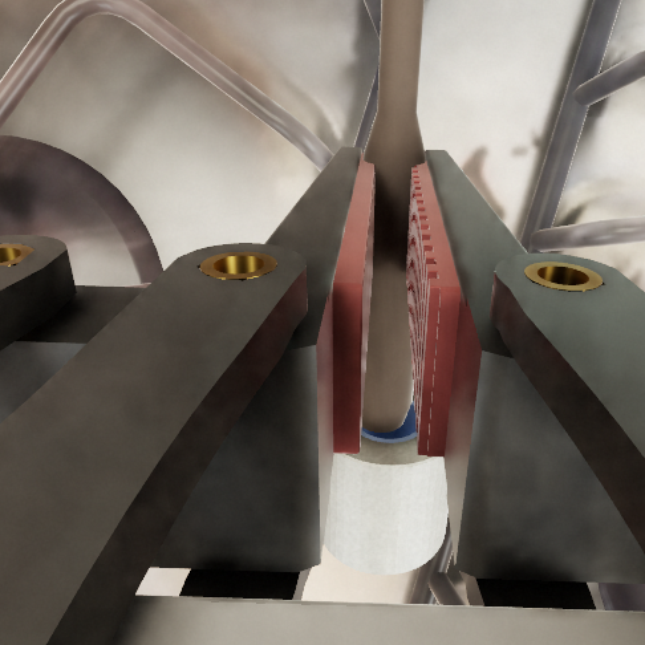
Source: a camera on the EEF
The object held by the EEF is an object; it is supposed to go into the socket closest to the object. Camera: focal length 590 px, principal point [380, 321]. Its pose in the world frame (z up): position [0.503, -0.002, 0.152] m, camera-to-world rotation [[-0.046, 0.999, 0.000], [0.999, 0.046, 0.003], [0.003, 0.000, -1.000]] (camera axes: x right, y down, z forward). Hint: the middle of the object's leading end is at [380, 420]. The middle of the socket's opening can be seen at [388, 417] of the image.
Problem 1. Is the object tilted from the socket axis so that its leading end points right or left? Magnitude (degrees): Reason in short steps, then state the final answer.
Leading end at [380, 420]
50 mm back along its center line: [390, 227]
If it were straight, that would be at [390, 226]
The difference has a component of 0.6 px right
At about 4.86 px/mm, that's 0.6 / 4.86 = 0.1 mm
Its tail end leans asin(0.1 / 50) = 0° that way
So: 0 degrees
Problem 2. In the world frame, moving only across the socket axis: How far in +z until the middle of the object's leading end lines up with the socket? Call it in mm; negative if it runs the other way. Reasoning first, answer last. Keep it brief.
Move right ≈ 1.9 mm, along [0.01, 1.00, 0.02]
Move away from the camera ≈ 1.8 mm, along [-0.48, 0.02, -0.88]
z: 1.9 × 0.02 + 1.8 × -0.88 = -1.5 mm
So: -1.5
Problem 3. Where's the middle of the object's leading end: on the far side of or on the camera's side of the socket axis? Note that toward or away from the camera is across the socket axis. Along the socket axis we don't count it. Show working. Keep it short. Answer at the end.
Leading end at [380, 420], socket at [388, 417]
Gap along the axis ≈ 0.3 mm
Pushed straight in, it lands at [380, 421]
Its miss has a component of 4.4 px towards the camera
Scale that way ≈ 2.51 px/mm
Offset = 4.4 / 2.51 = 1.8 mm
So: camera's side
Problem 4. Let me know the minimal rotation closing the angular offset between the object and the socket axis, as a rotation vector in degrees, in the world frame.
[0, -1, 0]
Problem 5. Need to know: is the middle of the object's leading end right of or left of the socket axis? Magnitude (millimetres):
1.9 mm left
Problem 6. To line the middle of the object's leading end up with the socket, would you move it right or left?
right
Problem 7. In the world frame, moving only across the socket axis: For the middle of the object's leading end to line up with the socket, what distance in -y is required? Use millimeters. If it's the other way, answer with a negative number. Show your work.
Move right ≈ 1.9 mm, along [0.01, 1.00, 0.02]
Move away from the camera ≈ 1.8 mm, along [-0.48, 0.02, -0.88]
y: 1.9 × 1.0 + 1.8 × 0.02 = 1.9 mm
So: -1.9
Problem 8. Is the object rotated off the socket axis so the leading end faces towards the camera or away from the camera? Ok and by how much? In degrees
1 degree away
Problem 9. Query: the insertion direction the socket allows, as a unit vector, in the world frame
[0.88, 0.00, -0.48]
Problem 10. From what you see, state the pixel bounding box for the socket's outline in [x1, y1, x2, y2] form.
[354, 397, 421, 439]
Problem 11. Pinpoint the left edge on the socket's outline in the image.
[354, 415]
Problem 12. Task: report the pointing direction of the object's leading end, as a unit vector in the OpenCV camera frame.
[-0.04, 0.87, 0.49]
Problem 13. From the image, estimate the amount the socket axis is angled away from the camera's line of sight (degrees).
52
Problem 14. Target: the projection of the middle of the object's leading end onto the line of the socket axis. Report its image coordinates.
[388, 416]
